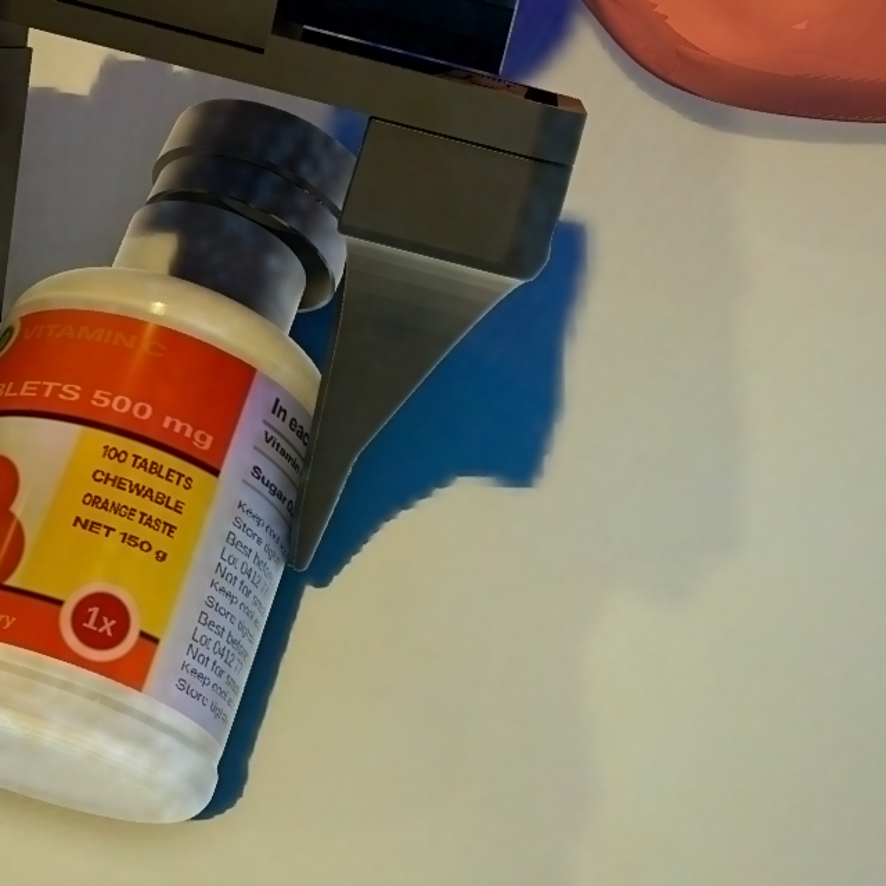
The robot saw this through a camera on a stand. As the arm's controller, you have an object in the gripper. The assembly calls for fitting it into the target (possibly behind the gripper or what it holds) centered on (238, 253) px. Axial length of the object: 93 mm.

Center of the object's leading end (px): (218, 256)
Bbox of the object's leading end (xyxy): [130, 200, 306, 306]
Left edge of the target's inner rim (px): (147, 209)
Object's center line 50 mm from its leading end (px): (119, 511)
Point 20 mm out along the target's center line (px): (194, 347)
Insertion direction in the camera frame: [0.32, -0.85, 0.41]
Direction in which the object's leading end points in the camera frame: [0.26, -0.87, 0.42]
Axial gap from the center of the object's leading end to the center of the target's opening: 0.003 m
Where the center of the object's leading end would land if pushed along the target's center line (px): (224, 242)
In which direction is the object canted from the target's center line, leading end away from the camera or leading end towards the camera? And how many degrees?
Away, 1°
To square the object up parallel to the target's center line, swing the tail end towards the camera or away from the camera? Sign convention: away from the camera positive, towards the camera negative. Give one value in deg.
1
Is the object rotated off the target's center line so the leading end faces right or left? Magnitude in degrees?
Left, 4°
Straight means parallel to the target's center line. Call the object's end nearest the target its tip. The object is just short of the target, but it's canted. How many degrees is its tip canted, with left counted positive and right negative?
+4°
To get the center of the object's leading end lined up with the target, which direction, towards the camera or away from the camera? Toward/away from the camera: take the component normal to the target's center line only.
Away
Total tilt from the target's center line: 4°
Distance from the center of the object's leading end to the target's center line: 0.003 m
